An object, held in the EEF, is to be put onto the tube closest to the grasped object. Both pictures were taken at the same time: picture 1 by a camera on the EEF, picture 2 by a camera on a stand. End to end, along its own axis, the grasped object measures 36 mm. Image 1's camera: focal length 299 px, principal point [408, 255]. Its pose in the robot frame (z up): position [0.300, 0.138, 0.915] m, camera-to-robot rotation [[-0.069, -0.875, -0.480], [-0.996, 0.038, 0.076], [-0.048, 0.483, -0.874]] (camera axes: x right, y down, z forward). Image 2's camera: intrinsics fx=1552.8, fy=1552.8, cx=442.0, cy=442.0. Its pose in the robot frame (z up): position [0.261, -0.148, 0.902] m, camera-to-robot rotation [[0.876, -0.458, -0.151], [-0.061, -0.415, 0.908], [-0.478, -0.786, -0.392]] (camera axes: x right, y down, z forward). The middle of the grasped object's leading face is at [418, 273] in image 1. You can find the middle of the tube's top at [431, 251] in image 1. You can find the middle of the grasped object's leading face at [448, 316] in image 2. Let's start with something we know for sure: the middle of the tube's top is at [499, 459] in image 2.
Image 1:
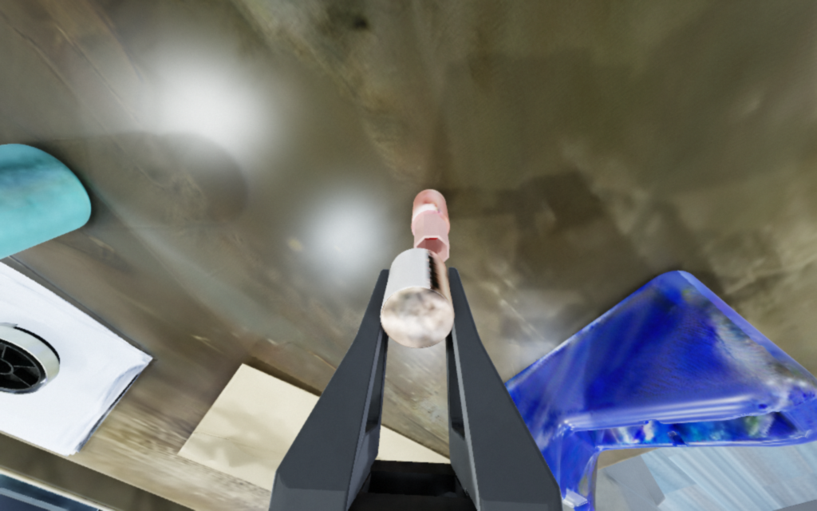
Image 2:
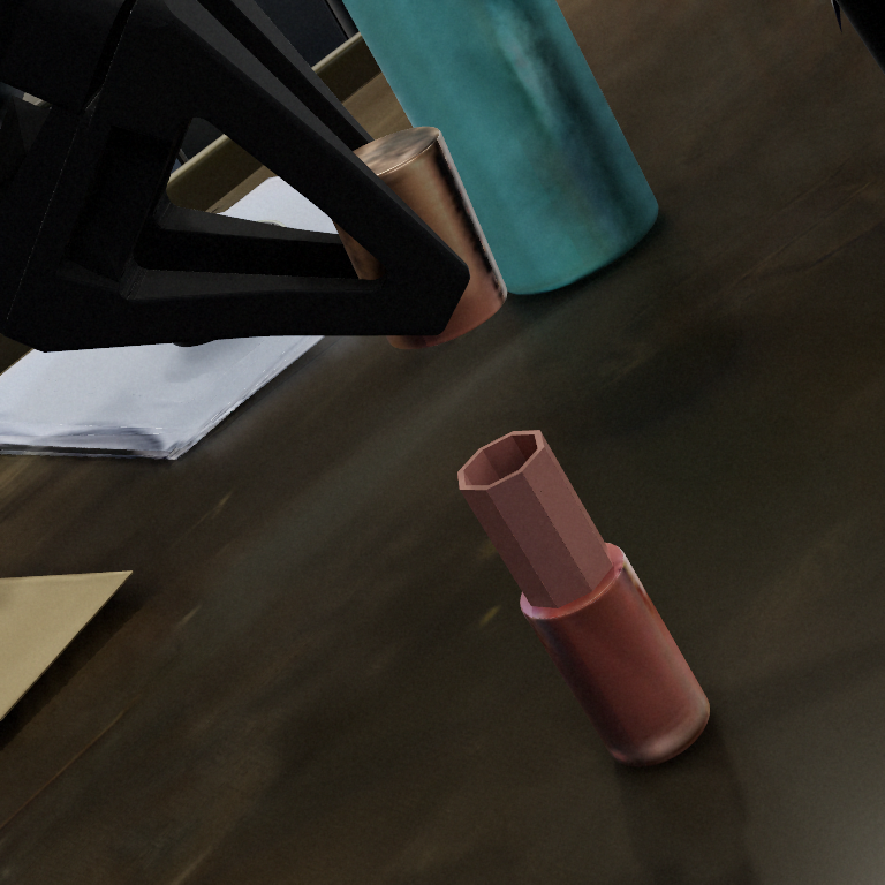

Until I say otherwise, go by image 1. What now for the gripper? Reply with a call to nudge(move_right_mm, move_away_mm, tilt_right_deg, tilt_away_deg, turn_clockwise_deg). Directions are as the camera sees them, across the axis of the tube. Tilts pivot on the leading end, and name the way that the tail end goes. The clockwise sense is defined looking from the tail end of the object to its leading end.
nudge(6.6, 4.6, -1, 6, 0)
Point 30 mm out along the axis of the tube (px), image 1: [432, 282]
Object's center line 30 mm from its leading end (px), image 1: [417, 310]
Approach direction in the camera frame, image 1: [0.05, -0.48, 0.87]
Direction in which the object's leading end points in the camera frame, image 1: [0.04, -0.39, 0.92]
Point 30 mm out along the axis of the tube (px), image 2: [429, 340]
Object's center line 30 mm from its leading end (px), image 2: [388, 182]
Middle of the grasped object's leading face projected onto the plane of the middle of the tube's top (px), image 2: [517, 435]
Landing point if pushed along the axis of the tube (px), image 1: [419, 244]

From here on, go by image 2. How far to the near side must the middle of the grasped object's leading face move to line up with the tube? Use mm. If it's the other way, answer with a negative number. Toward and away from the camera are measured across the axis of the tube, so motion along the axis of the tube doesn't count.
+5.8
